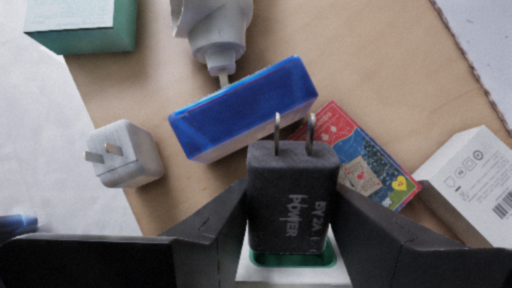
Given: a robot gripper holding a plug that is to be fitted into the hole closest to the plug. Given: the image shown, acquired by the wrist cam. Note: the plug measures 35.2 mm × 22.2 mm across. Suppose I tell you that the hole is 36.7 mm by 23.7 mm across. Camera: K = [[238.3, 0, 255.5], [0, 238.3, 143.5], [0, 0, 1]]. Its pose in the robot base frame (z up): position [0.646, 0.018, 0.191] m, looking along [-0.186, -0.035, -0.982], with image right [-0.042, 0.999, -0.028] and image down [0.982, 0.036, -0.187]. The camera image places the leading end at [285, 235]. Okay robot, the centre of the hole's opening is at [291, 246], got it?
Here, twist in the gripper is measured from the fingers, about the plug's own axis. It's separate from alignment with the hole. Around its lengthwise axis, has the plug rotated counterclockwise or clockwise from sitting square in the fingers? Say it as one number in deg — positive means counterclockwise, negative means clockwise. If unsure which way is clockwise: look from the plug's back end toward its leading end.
1
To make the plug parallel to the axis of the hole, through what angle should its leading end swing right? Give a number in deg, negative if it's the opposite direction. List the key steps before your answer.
Leading end at [285, 235]
50 mm back along its center line: [292, 142]
If it were straight, that would be at [288, 135]
The difference has a component of 4.6 px right
At about 2.52 px/mm, that's 4.6 / 2.52 = 1.8 mm
Its back end leans asin(1.8 / 50) = 2° that way, so its leading end points left
Final answer: 2
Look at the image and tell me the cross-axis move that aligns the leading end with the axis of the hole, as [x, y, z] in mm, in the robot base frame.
[0.5, 2.9, 1.1]
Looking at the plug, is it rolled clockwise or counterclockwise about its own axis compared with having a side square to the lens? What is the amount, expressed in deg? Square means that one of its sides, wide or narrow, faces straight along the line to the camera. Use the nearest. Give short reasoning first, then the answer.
Across its leading end, its midline runs from [248, 234] to [321, 236]
Square to the camera, that would run from [249, 230] to [322, 240]
So it's rolled about 9° counterclockwise
Final answer: counterclockwise, 9°
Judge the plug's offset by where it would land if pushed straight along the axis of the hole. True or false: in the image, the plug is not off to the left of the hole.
False
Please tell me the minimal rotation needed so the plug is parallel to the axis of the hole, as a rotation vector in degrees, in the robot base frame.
[1, -8, 1]
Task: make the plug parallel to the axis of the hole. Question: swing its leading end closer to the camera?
yes
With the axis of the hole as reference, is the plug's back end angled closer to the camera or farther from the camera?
closer
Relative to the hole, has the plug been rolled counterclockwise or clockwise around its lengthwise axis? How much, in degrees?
counterclockwise, 1°
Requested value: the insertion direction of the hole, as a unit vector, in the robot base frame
[0.87, 0.03, -0.49]
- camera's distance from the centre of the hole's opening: 12.6 cm
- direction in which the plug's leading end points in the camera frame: [0.00, 0.89, 0.45]
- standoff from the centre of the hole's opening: 5.3 mm
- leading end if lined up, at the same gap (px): [291, 237]
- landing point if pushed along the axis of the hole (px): [284, 244]
